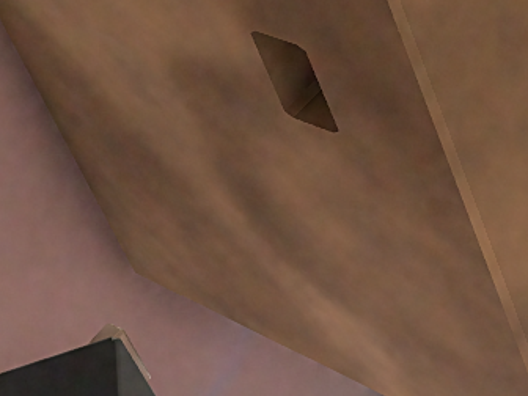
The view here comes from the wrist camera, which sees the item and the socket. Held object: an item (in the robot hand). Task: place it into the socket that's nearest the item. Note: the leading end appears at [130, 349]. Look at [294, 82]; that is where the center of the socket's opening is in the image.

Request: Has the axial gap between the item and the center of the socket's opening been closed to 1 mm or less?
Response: no
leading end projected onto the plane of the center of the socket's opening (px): [343, 124]
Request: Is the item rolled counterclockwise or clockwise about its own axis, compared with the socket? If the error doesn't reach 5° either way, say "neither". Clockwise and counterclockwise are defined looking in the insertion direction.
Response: neither
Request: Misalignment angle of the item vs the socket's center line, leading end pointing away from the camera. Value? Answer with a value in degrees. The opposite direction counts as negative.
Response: +1
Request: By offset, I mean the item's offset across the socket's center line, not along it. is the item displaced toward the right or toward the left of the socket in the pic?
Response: toward the right
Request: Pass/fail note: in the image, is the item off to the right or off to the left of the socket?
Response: Off to the right
